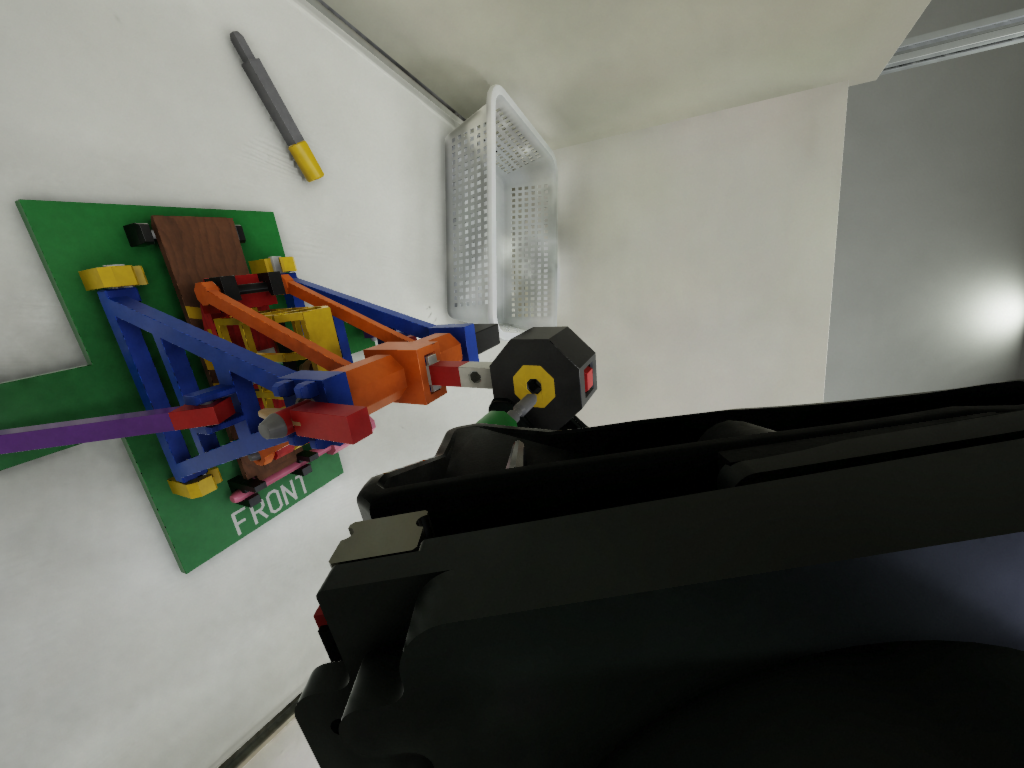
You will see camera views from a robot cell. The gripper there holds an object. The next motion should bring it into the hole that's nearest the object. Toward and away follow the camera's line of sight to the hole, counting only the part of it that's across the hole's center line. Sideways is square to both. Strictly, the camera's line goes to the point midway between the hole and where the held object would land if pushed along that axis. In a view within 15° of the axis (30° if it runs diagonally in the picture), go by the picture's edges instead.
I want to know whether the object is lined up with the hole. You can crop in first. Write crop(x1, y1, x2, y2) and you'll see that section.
crop(480, 340, 580, 440)
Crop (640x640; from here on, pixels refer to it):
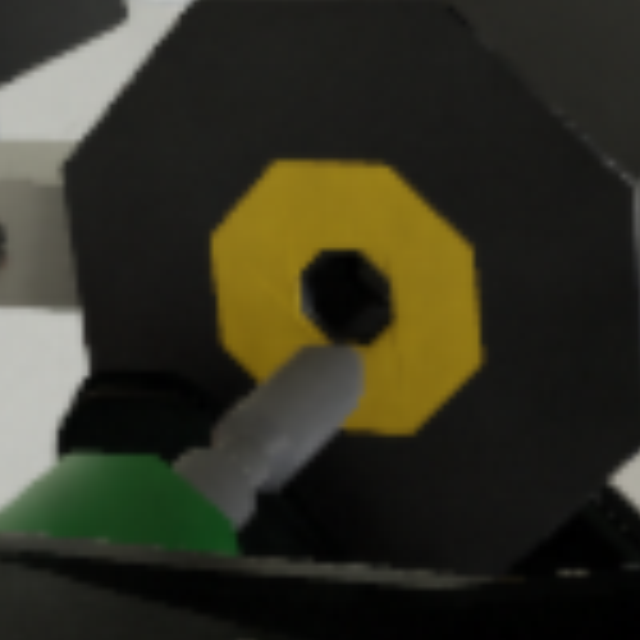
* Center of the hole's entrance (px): (344, 298)
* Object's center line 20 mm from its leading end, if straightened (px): (226, 473)
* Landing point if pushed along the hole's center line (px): (405, 306)
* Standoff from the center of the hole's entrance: 12 mm
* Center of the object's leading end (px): (345, 362)
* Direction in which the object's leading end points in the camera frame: [0.43, -0.35, 0.83]

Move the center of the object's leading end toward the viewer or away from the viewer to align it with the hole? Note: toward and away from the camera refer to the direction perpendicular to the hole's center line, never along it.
Away

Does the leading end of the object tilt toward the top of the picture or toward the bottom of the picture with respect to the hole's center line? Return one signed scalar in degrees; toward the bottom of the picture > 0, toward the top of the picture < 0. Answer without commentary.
-1

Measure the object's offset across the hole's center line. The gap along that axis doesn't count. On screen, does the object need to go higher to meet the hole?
Yes

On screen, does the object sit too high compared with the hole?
No
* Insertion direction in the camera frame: [0.44, -0.34, 0.83]
